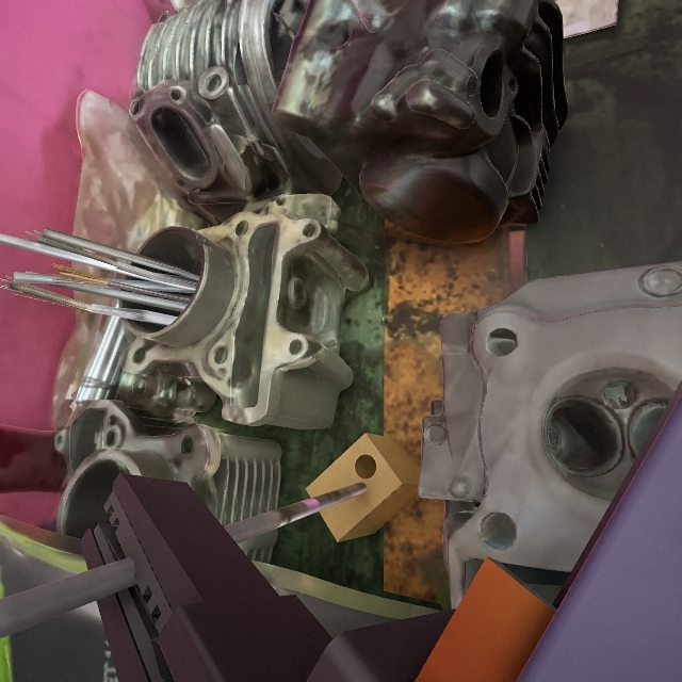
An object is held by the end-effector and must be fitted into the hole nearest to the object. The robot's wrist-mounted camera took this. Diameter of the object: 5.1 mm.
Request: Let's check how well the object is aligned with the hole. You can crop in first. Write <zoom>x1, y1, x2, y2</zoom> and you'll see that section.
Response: <zoom>300, 420, 430, 550</zoom>
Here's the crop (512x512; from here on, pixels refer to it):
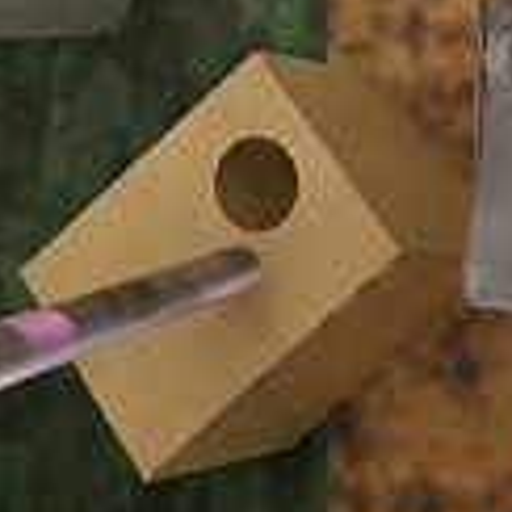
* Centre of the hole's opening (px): (256, 184)
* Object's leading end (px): (243, 266)
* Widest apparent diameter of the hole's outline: 96 px
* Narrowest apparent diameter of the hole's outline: 84 px
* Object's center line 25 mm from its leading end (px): (171, 292)
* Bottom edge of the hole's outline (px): (256, 233)
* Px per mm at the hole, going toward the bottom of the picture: 8.8
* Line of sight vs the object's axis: 18°
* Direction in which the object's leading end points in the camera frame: [0.34, 0.19, 0.92]
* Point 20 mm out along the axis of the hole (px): (177, 179)
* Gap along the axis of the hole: 2.2 mm
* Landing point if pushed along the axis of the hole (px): (251, 266)
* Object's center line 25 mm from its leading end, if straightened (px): (139, 270)

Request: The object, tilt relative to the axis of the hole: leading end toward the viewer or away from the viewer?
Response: Away

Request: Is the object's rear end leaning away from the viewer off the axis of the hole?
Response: No

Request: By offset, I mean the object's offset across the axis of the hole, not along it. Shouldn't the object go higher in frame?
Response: Yes

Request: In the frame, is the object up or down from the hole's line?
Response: It's down from the line in the frame.

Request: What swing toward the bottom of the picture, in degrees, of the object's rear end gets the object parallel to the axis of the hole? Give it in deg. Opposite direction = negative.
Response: -5

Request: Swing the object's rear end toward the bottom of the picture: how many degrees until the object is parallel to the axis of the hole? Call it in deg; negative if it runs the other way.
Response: -5
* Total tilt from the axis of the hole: 10°
